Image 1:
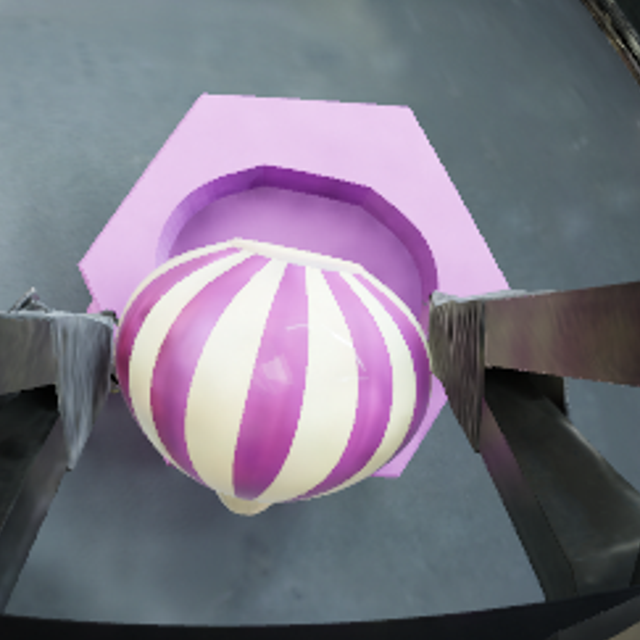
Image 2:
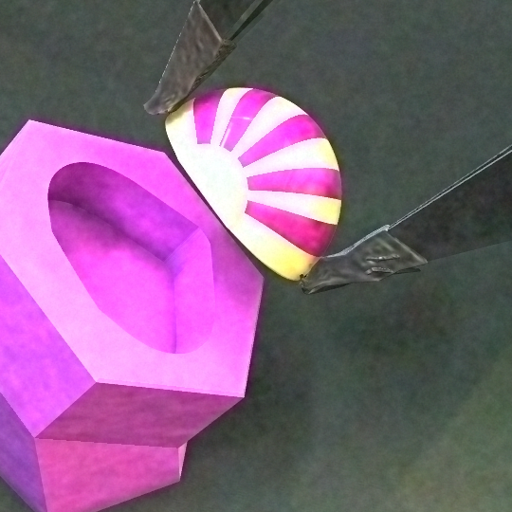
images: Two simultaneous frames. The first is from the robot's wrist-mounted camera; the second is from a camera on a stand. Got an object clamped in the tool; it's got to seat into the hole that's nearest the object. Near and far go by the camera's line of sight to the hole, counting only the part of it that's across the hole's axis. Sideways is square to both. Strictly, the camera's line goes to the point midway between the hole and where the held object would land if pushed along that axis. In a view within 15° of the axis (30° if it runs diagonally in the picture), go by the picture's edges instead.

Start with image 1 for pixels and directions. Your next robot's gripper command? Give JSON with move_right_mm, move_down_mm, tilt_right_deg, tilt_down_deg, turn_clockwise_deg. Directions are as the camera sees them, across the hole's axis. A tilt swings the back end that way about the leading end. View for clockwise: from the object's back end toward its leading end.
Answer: {"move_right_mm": 5.3, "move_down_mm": -19.2, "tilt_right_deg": 1, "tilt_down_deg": -17, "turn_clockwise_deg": 0}
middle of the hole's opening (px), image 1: (296, 279)
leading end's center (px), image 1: (272, 366)
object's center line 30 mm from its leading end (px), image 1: (271, 420)
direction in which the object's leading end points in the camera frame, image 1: [-0.01, -0.04, 1.00]
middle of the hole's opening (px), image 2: (135, 253)
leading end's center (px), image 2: (232, 199)
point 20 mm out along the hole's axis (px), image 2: (178, 210)
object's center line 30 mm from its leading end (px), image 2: (317, 125)
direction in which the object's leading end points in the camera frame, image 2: [-0.68, 0.61, 0.41]
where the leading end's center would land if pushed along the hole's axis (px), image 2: (183, 245)
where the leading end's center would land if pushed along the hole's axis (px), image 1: (271, 369)
